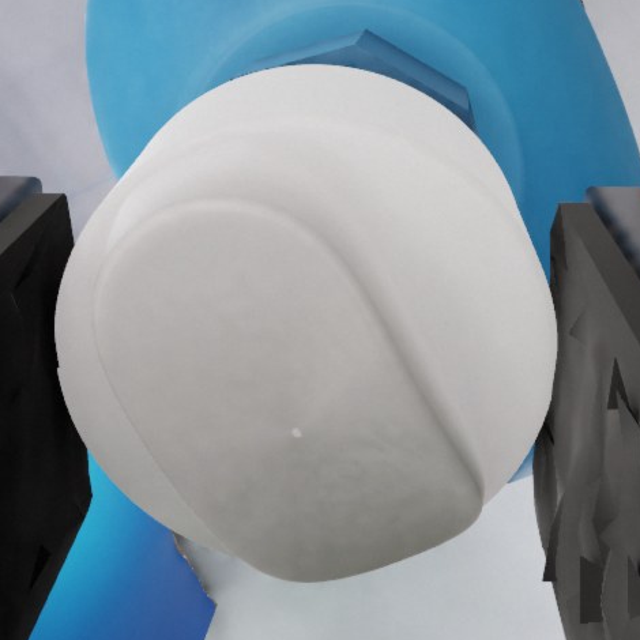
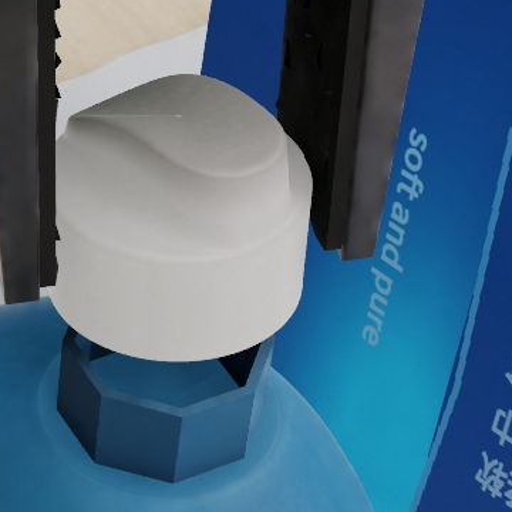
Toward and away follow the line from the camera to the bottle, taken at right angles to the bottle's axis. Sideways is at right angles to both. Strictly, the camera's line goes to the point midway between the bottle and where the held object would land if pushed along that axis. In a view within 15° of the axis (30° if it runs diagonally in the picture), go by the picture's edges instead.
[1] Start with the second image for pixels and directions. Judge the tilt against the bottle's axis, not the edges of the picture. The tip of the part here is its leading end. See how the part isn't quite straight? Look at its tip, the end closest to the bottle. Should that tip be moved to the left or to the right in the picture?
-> Left

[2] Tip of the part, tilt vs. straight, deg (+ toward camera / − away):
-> 4°

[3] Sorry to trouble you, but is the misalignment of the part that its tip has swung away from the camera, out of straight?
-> No

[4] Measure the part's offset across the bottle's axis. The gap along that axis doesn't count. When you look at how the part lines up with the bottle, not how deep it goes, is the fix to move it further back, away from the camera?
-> No
